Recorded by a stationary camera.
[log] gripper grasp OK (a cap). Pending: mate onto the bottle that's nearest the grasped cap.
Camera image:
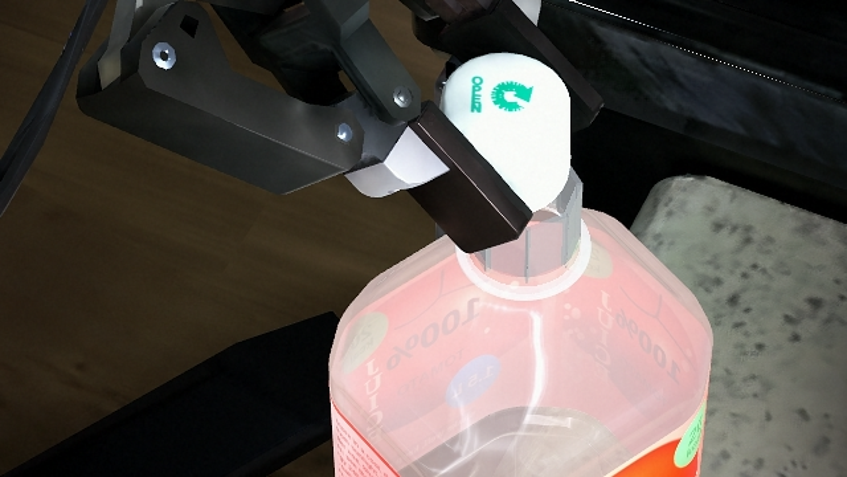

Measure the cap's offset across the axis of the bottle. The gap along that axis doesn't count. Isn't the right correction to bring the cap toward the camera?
Yes
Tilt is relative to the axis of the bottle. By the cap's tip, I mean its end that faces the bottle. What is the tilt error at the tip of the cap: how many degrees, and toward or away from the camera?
2° away from the camera
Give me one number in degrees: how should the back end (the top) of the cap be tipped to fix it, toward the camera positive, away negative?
-2°
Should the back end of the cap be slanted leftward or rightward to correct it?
It should be slanted leftward.
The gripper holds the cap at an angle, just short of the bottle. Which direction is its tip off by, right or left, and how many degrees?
Left, 3 degrees
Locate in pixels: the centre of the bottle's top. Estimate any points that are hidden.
(524, 186)
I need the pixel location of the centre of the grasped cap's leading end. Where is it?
(500, 163)
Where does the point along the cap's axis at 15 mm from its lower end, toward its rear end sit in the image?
(504, 122)
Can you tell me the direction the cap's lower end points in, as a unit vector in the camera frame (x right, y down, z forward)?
[-0.04, 0.60, 0.80]
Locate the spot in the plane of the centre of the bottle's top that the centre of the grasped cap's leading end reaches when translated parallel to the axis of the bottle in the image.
(499, 178)
